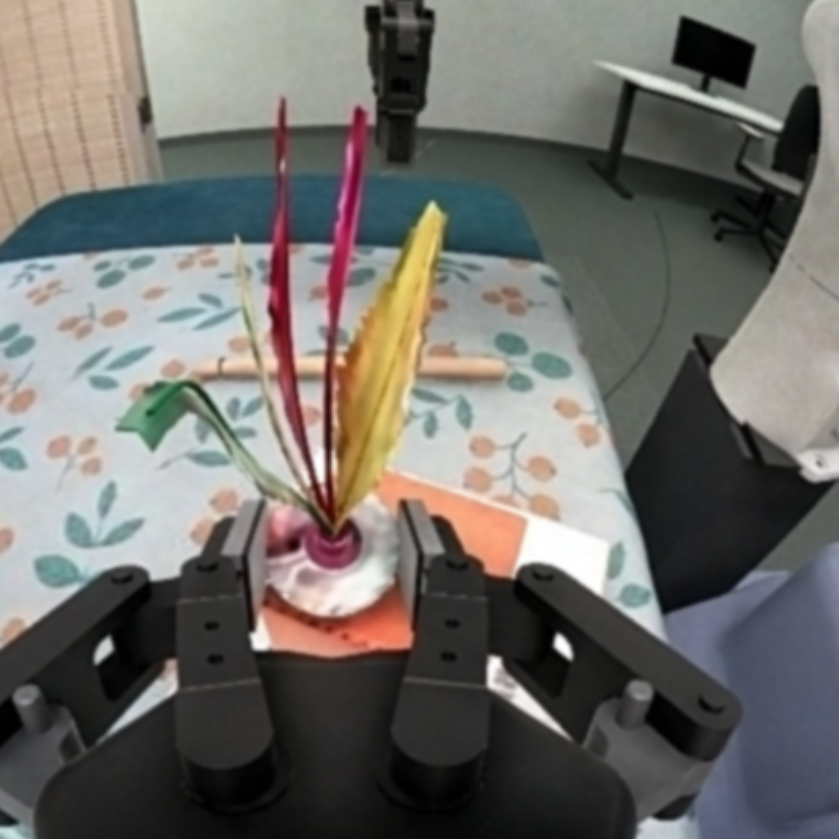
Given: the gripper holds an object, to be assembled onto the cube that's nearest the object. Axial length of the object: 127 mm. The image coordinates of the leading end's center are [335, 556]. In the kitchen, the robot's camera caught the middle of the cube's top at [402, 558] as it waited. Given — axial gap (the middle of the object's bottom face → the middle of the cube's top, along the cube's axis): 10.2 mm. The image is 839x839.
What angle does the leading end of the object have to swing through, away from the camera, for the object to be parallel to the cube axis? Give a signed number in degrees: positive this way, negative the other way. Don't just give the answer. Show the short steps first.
If it were straight, the object would be seen about 31° from end-on
It's seen about 21° from end-on
Its rear end leans 31 - 21 = 10° nearer to the camera, so its leading end points further from the camera
Final answer: -10

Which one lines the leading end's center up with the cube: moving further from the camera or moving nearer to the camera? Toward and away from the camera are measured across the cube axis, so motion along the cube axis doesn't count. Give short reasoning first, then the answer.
Leading end at [335, 556], cube at [402, 558]
Gap along the axis ≈ 10.2 mm
Pushed straight on, it lands at [336, 572]
Its miss has a component of 18.6 px nearer to the camera
Scale that way ≈ 2.67 px/mm
Offset = 18.6 / 2.67 = 7.0 mm
Final answer: Further

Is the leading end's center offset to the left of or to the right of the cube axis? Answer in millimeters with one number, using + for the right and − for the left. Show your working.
Leading end at [335, 556], cube at [402, 558]
Gap along the axis ≈ 10.2 mm
Pushed straight on, it lands at [336, 572]
Its miss has a component of 64.8 px to the left
Scale that way ≈ 3.08 px/mm
Offset = 64.8 / 3.08 = 21.0 mm
Final answer: -21.0

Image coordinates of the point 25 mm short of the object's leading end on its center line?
[335, 523]

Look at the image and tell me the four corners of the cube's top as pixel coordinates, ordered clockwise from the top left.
[343, 452], [530, 516], [476, 691], [254, 602]

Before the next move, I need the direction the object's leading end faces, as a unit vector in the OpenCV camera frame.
[-0.02, 0.46, 0.89]
